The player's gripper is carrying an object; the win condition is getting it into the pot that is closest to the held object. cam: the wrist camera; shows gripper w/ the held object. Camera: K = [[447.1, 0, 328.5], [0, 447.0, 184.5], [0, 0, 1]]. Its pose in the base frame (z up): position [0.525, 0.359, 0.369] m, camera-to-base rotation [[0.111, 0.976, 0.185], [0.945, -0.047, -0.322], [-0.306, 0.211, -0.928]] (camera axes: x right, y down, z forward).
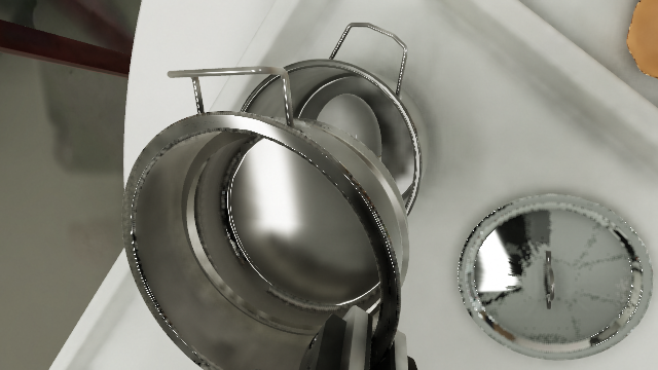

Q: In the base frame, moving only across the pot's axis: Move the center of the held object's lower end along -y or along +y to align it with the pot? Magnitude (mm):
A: -y, 6.5 mm

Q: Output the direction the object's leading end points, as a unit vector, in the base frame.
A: [-0.09, 0.10, -0.99]

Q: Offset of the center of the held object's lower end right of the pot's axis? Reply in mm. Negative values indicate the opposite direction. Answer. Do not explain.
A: 8.4

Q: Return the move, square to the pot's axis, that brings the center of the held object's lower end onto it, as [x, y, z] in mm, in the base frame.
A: [-16.5, -6.5, 0.0]

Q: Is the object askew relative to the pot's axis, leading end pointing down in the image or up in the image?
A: up

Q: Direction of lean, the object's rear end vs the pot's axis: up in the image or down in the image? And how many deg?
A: down, 6 degrees

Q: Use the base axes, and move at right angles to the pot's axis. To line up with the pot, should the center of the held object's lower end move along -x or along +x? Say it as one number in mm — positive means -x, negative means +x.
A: 16.5

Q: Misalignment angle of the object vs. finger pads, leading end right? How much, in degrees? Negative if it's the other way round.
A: 14

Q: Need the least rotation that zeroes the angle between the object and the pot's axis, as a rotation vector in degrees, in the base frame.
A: [-5, -5, 0]

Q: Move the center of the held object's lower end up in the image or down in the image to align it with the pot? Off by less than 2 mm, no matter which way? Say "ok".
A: up

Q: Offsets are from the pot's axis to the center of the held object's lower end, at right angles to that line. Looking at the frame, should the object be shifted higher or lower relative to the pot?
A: Higher

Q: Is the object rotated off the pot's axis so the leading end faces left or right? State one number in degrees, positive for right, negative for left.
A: 5

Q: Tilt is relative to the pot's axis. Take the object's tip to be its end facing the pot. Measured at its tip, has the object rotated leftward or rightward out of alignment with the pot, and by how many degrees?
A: Rightward, 5°

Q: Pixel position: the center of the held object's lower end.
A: [308, 219]

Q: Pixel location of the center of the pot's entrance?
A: [319, 164]

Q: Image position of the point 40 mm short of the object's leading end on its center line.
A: [255, 266]

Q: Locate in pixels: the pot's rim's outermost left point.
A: [234, 159]

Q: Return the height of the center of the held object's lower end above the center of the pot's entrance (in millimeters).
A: 37.5 mm
